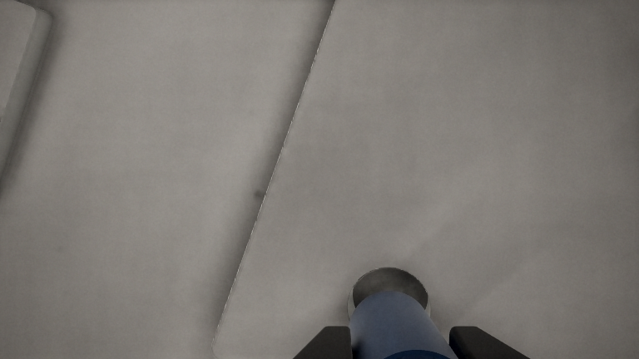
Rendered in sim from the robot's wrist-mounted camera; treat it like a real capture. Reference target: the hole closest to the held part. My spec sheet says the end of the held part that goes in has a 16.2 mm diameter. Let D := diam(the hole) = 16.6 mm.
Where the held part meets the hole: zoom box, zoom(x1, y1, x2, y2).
zoom(300, 199, 460, 359)
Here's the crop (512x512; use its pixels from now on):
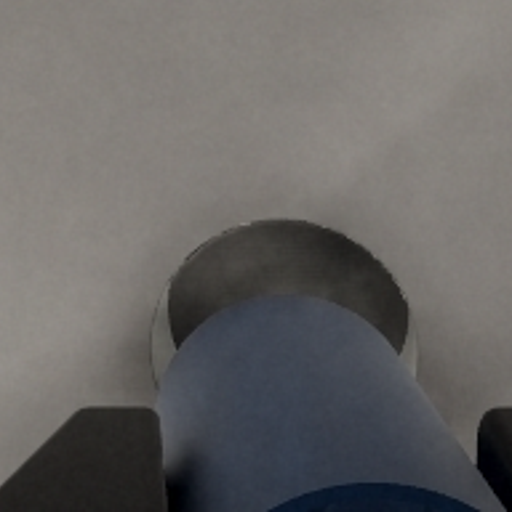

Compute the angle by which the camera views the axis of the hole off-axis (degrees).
12°

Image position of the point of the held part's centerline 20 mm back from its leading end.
(312, 501)

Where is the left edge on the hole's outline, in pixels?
(150, 347)

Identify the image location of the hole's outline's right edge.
(418, 355)

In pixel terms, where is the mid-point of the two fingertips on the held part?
(292, 507)

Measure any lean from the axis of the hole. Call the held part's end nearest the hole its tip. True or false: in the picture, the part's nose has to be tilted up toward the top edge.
True

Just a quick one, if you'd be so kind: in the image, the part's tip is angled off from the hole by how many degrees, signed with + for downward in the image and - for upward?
+3°

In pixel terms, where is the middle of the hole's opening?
(283, 351)

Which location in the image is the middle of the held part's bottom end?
(286, 423)

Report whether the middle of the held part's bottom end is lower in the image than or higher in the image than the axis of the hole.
Lower

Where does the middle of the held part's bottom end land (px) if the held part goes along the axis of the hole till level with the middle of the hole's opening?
(288, 404)

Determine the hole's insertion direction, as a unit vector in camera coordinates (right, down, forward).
[0.13, -0.02, 0.99]
